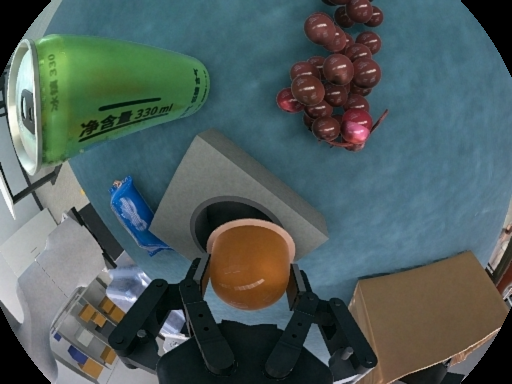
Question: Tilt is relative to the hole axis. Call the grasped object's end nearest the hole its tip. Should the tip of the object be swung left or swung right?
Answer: It should be swung right.

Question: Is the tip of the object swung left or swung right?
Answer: It's swung left.

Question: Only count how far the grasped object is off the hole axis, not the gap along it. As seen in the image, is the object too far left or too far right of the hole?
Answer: Too far right

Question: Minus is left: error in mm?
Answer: 16.8 mm

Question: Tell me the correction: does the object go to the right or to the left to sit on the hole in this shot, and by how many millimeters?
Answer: To the left, 16.8 millimeters
